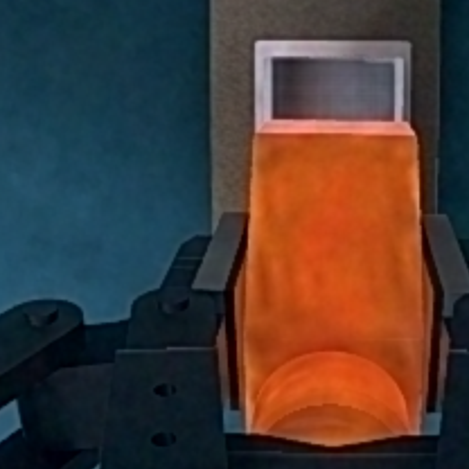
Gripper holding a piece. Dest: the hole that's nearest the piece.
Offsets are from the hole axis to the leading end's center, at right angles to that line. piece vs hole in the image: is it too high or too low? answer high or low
low
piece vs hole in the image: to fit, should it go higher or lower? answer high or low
high
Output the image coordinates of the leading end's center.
[334, 265]
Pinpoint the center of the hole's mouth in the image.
[332, 197]
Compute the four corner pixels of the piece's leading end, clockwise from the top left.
[264, 119], [408, 121], [400, 395], [267, 394]
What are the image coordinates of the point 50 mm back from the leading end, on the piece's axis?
[333, 360]
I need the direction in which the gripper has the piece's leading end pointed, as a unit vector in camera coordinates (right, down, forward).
[-0.03, -0.12, 0.99]
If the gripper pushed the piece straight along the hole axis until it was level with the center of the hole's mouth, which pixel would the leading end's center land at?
[334, 248]
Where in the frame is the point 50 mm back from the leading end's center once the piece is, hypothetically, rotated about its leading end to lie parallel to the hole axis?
[334, 363]
